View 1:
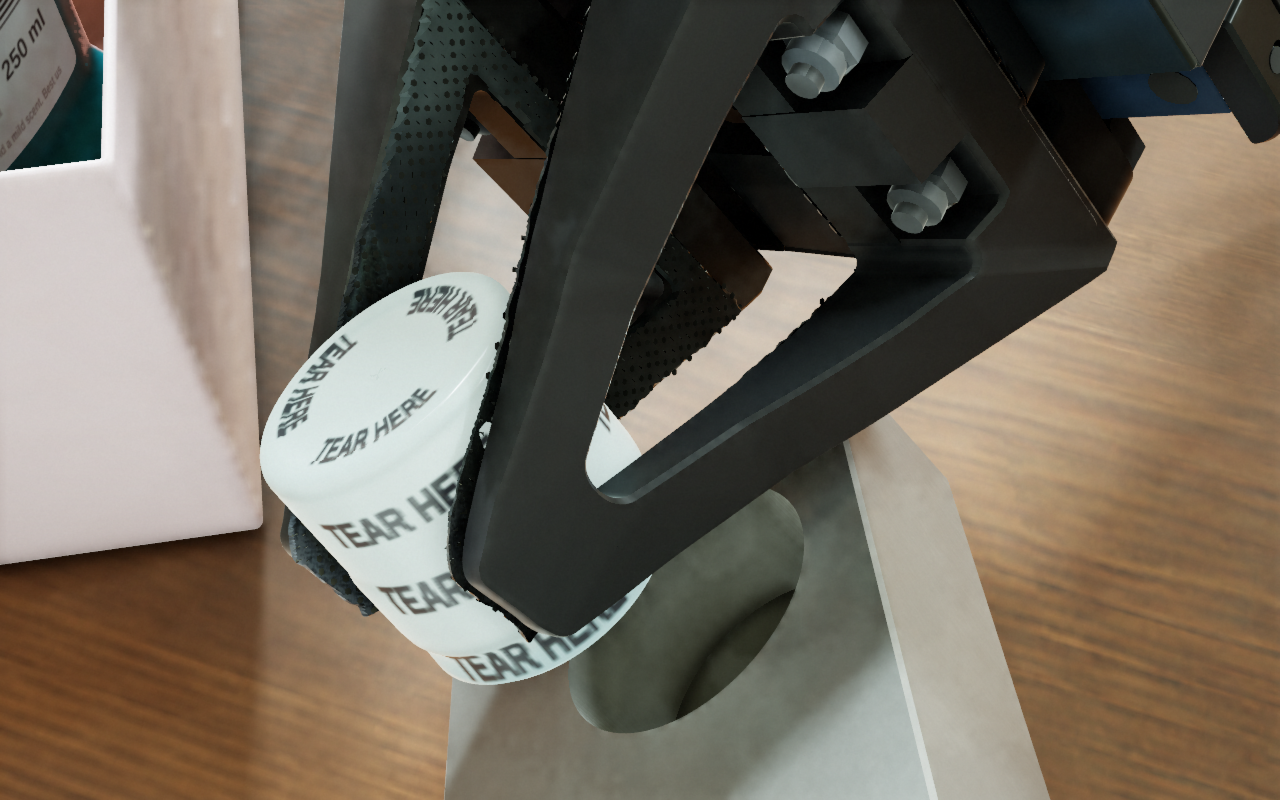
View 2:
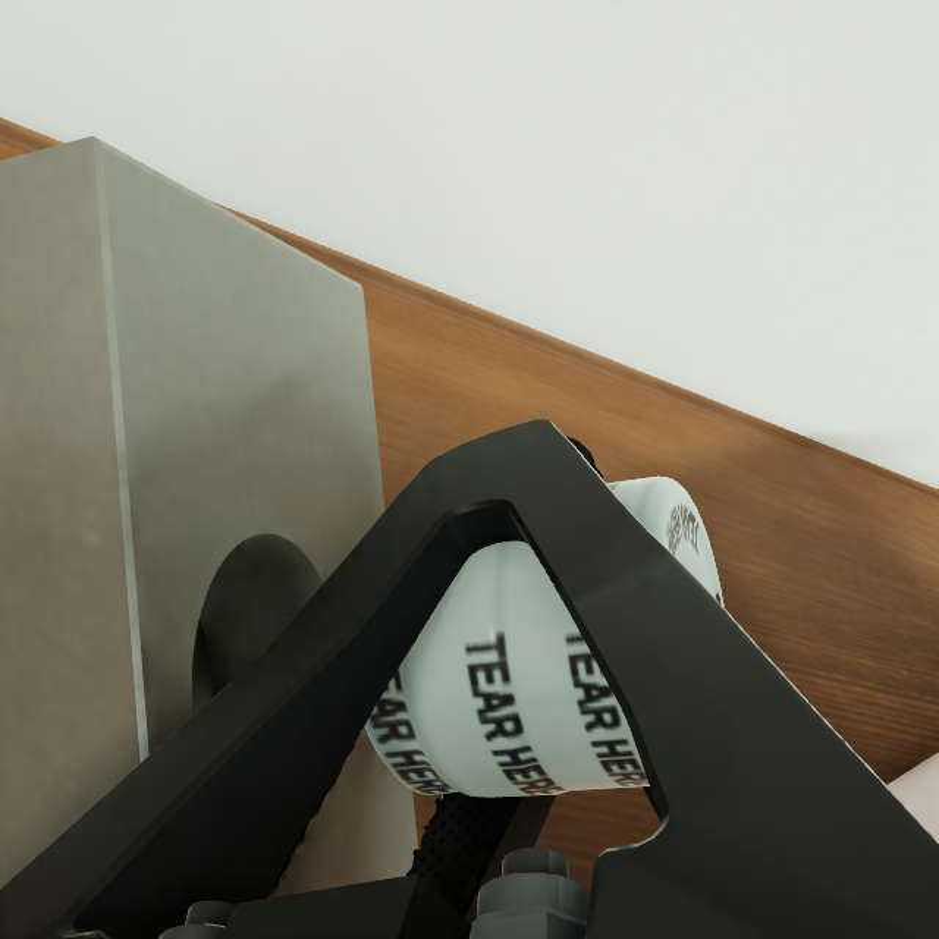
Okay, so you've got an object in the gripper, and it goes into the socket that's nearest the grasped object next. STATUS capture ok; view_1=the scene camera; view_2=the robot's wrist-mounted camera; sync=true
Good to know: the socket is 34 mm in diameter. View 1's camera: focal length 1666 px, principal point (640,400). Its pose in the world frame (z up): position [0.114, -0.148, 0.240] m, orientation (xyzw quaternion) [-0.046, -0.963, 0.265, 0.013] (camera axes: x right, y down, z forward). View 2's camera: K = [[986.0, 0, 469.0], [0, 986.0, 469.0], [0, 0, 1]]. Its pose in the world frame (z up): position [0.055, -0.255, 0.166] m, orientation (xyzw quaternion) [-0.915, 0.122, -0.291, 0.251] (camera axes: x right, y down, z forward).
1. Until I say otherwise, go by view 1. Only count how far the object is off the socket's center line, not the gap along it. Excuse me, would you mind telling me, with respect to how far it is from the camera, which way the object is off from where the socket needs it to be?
Too far from the camera
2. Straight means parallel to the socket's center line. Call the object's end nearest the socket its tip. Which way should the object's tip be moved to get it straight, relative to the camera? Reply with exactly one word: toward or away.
toward
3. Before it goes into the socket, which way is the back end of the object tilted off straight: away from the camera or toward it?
The back end is tilted 5° toward the camera.
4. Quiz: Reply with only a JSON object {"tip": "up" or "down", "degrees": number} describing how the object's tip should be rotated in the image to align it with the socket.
{"tip": "up", "degrees": 6}
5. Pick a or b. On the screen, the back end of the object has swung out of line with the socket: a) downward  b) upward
b
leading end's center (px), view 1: (551,572)
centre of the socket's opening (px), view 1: (682,604)
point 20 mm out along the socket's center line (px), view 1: (569,499)
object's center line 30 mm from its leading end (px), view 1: (391,389)
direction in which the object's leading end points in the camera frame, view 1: [0.52, 0.67, 0.53]
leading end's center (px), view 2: (419,650)
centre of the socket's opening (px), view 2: (278,683)
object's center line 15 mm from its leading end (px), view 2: (539,639)
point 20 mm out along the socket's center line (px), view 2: (445,671)
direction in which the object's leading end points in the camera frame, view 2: [-0.90, 0.16, 0.41]
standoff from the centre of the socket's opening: 14.4 mm
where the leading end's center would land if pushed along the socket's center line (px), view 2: (307,659)
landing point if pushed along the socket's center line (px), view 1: (633,645)
